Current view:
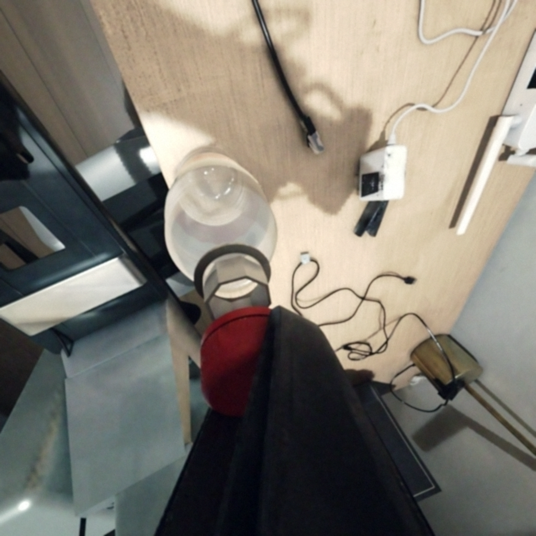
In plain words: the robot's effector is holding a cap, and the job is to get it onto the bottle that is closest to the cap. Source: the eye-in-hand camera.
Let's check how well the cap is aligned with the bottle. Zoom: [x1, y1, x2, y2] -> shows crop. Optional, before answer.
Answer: [170, 210, 330, 370]
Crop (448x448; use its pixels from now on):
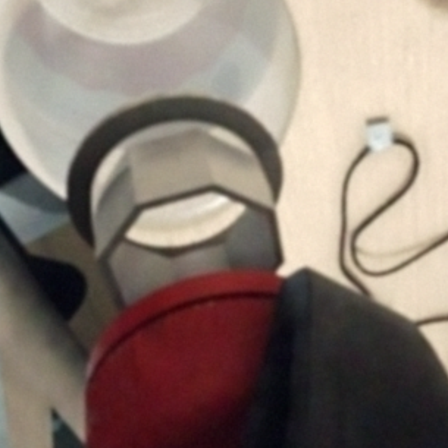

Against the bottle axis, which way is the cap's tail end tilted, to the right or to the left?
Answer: left

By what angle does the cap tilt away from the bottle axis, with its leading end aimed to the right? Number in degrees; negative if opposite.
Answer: 2

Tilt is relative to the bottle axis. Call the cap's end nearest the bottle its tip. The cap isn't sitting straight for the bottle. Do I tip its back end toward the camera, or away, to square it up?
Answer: Away

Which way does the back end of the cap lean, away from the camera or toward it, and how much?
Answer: Toward the camera, 2 degrees.

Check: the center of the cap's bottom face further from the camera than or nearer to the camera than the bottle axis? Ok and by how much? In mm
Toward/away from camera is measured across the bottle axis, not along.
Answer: further, 3.9 mm

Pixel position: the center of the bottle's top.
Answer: [196, 261]

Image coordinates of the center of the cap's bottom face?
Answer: [221, 367]

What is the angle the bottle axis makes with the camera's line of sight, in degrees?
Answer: 44°

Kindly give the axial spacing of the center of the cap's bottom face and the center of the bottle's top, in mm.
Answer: 14.6 mm

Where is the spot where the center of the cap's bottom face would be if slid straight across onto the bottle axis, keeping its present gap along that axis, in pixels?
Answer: [217, 347]

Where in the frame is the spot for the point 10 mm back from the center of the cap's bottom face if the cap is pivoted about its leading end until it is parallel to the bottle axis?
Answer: [239, 443]

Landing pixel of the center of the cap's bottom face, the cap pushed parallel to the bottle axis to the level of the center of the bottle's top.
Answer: [200, 281]
